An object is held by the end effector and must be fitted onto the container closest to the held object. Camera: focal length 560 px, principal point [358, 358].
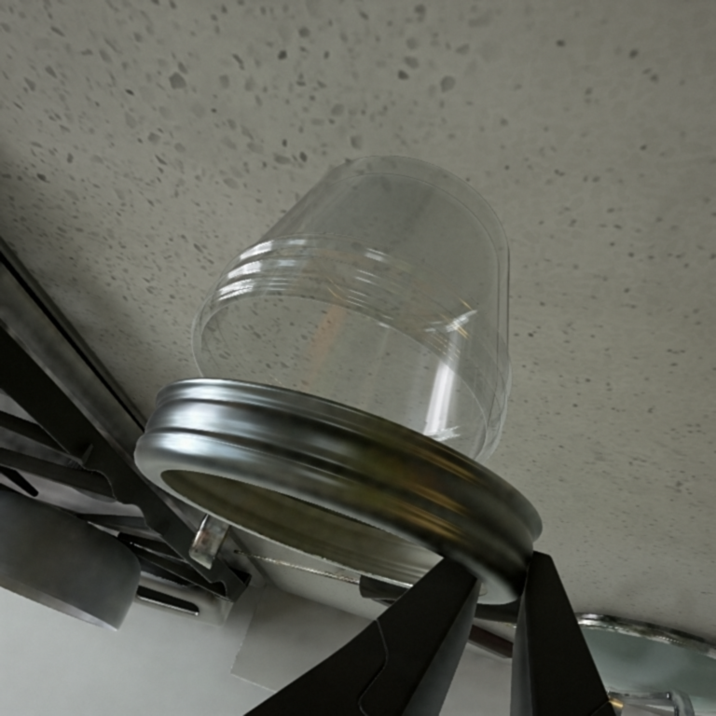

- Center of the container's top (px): [335, 406]
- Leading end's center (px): [342, 474]
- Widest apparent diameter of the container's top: 326 px
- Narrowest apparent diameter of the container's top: 163 px
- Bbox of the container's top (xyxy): [189, 289, 496, 487]
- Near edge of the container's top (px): [369, 310]
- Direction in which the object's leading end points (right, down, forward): [0.31, -0.84, 0.43]
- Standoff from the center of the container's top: 18.7 mm
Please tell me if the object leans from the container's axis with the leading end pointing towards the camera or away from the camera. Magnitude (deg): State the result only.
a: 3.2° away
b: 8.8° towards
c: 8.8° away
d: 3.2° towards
b
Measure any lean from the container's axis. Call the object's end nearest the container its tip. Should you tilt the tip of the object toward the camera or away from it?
away
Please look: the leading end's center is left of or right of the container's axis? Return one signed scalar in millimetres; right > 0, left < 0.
7.7
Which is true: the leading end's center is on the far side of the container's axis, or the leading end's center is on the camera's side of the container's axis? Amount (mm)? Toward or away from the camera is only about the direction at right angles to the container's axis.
5.0 mm to the camera's side
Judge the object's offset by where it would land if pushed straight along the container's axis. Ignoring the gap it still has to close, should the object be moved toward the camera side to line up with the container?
No
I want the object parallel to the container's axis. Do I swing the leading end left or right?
Right
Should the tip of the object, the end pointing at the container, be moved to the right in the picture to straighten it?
Yes
